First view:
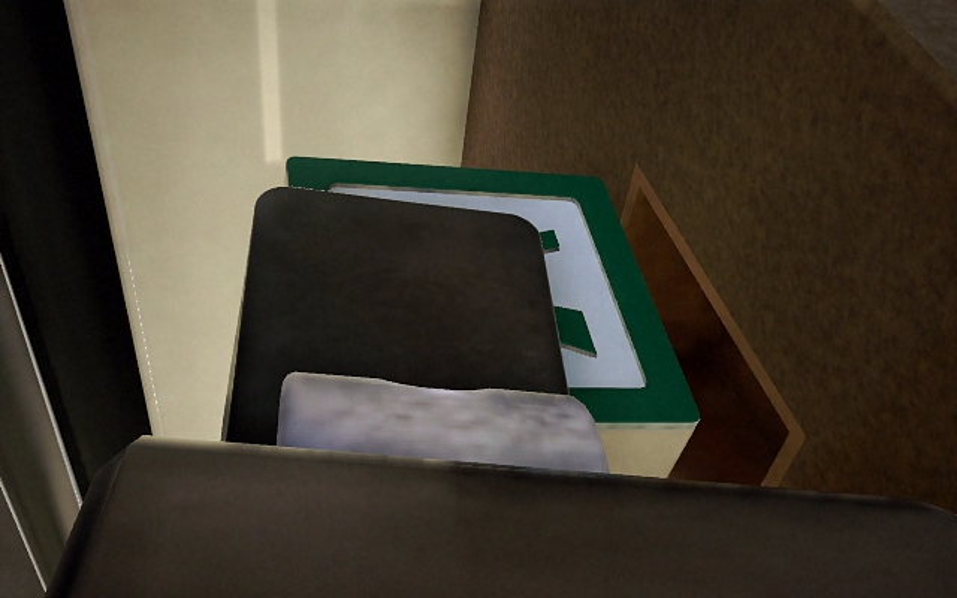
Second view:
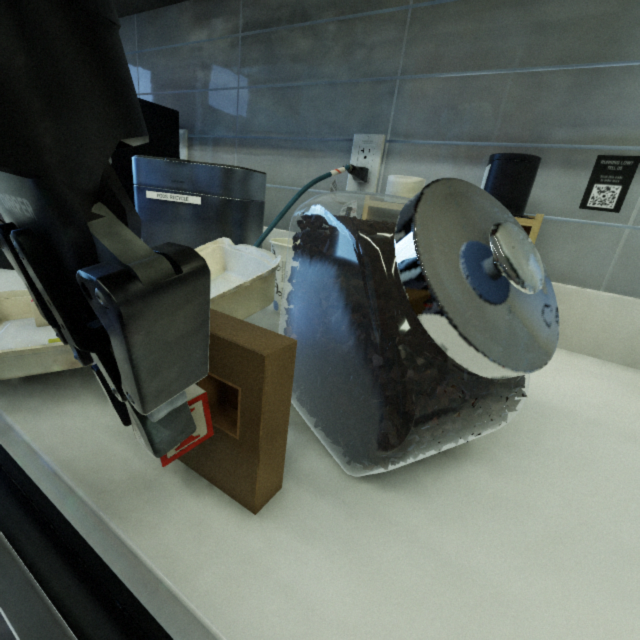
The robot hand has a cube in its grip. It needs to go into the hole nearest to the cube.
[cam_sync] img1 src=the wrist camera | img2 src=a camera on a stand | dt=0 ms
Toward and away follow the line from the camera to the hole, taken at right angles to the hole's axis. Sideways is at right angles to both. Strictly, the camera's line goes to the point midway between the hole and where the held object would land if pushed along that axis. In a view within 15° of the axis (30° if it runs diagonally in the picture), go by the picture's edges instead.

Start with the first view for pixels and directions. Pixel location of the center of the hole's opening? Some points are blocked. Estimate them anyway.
[667, 399]
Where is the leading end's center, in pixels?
[596, 398]
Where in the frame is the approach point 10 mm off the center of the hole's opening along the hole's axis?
[577, 418]
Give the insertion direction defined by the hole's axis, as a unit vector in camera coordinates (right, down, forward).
[0.95, -0.16, 0.28]
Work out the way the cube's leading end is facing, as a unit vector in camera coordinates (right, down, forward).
[0.96, 0.03, 0.28]
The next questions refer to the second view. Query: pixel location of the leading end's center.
[195, 402]
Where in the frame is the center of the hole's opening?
[218, 402]
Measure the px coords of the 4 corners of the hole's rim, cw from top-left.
[199, 370], [238, 389], [236, 436], [199, 414]
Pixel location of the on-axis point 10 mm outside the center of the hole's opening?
[204, 410]
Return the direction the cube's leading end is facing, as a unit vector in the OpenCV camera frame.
[0.64, -0.32, 0.70]
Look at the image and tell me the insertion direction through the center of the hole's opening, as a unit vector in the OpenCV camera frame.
[0.52, -0.22, 0.82]
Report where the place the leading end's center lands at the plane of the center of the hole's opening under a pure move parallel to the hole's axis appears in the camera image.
[210, 394]
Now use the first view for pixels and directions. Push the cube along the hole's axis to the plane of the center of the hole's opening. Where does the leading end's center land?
[694, 378]
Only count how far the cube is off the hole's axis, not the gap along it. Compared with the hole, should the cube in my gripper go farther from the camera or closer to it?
It should go farther from the camera.
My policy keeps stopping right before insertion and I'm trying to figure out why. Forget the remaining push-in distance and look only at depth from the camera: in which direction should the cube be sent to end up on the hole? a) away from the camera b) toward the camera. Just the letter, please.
a
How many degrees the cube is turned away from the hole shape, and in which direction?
2° counterclockwise
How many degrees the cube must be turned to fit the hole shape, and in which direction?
2° clockwise
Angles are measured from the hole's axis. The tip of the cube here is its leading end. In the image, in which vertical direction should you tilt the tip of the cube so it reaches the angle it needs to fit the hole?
Up
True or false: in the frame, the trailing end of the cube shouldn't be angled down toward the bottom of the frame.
False
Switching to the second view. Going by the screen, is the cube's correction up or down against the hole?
The correction is down on the screen.
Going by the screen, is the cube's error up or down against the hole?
The error is up on the screen.
